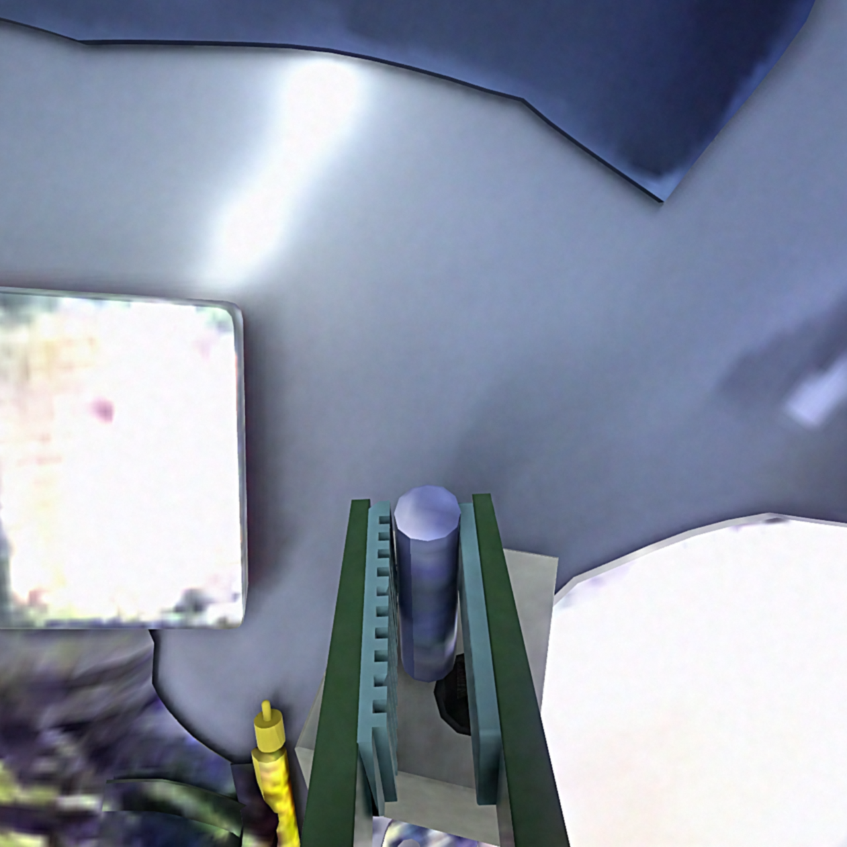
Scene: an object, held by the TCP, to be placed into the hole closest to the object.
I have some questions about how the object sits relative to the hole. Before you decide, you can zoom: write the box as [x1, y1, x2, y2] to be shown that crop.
[260, 440, 550, 730]
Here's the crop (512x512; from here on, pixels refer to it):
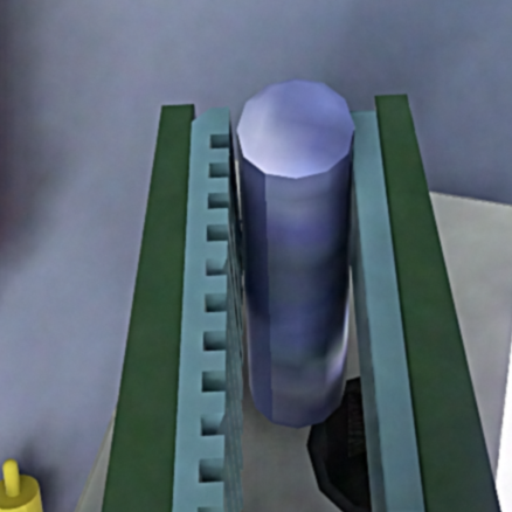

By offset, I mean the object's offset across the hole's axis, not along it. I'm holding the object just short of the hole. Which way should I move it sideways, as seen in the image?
Right.

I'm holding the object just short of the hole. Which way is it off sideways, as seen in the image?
Left.

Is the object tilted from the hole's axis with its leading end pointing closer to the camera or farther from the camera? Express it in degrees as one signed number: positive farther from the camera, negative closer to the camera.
-3.6

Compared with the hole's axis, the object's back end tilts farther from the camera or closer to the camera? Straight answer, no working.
Farther

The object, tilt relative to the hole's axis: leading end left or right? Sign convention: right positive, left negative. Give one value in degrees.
-0.8

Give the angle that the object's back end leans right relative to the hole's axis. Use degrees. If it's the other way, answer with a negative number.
0.8

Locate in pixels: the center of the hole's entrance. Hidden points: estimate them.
(382, 444)

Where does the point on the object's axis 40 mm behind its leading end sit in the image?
(293, 158)

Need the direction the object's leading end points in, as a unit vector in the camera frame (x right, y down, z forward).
[0.02, 0.81, 0.58]

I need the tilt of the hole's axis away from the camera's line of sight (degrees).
29.2°

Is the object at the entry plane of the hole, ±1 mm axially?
No

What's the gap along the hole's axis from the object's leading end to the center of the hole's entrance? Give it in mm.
14.4 mm

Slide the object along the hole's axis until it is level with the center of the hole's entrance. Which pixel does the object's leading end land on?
(300, 447)
